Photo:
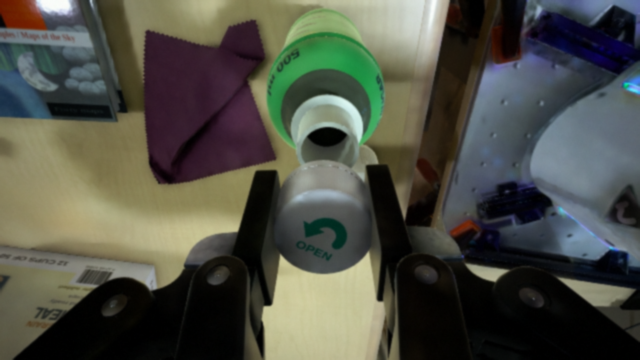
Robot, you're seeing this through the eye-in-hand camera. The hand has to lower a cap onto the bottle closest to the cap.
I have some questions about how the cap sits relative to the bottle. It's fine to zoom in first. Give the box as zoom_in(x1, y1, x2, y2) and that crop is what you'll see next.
zoom_in(170, 80, 400, 310)
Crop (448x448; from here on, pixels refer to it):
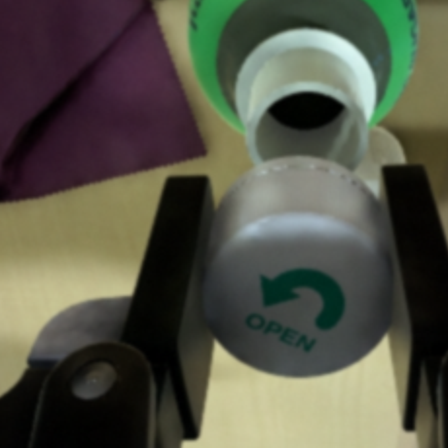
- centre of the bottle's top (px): (307, 139)
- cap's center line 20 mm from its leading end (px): (298, 300)
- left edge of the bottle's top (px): (245, 141)
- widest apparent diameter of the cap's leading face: 172 px
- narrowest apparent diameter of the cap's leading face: 151 px
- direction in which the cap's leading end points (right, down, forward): [0.01, -0.42, 0.91]
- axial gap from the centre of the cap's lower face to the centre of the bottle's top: 24 mm
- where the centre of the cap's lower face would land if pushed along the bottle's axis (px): (298, 167)
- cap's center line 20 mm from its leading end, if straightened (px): (300, 315)
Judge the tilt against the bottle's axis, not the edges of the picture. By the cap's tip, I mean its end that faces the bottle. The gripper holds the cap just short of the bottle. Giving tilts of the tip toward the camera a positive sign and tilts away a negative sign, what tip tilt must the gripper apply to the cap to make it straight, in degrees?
+8°
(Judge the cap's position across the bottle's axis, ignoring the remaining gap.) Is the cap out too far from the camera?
Yes
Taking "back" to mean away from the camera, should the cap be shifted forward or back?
forward
